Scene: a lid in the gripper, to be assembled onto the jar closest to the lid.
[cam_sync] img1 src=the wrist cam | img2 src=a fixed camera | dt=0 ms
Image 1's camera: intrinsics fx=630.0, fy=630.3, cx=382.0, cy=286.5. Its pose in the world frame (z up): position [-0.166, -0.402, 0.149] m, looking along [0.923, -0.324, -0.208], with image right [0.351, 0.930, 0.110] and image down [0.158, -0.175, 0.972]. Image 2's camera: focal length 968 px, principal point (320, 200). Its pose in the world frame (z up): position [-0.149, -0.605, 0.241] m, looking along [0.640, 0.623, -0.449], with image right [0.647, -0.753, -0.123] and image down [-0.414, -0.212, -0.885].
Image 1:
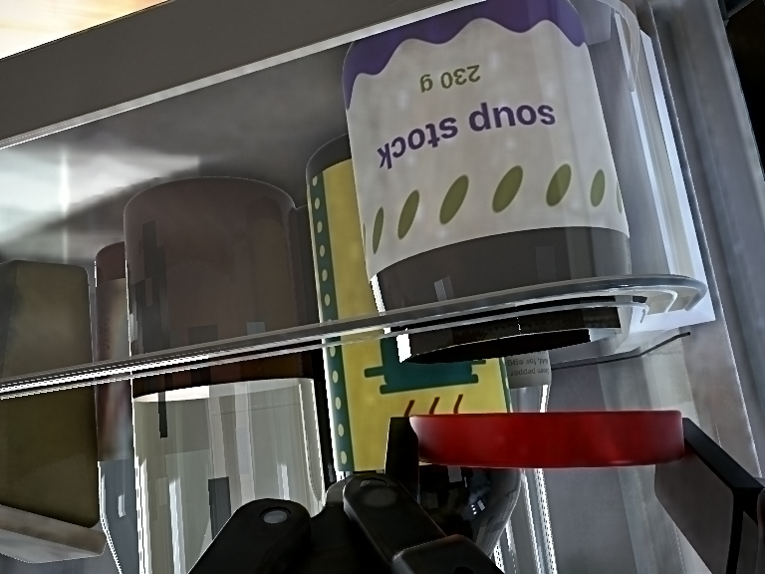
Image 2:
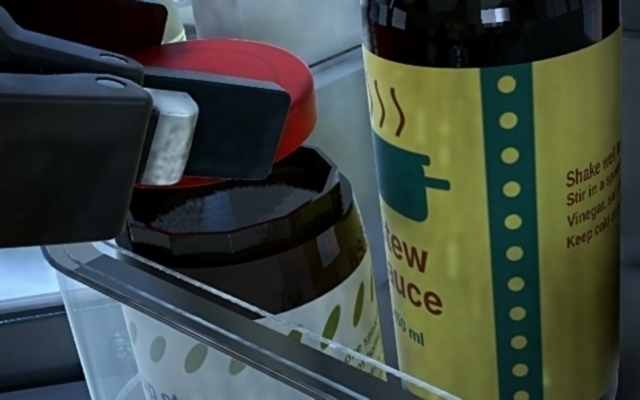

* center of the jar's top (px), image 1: (509, 349)
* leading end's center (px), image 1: (538, 412)
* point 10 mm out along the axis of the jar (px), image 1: (515, 387)
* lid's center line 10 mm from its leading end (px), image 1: (541, 454)
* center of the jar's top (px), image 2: (228, 181)
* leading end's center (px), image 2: (192, 124)
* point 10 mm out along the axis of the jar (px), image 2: (222, 147)
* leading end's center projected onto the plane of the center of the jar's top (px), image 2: (204, 183)
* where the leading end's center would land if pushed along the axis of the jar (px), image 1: (527, 345)
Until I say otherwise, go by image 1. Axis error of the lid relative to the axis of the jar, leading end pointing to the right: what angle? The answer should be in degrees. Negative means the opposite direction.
+5
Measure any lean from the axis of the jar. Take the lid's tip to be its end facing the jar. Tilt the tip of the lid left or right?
Left
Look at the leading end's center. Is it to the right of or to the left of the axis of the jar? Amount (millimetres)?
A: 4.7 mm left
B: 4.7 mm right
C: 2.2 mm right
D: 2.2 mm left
B
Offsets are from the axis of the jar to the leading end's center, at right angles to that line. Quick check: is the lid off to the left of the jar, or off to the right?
It's off to the right.
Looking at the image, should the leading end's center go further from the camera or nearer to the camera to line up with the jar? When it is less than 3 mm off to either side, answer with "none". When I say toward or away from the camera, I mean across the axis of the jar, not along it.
further
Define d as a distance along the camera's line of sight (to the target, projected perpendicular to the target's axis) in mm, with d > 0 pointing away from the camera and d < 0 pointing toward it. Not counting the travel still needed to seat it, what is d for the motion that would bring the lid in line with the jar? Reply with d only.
4.6
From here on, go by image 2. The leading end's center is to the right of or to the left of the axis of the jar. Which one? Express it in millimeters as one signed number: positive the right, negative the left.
-6.3
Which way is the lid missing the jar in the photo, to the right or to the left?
It's missing it to the left.
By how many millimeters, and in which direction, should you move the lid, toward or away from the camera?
1.6 mm toward the camera
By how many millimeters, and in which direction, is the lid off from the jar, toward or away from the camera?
1.6 mm away from the camera
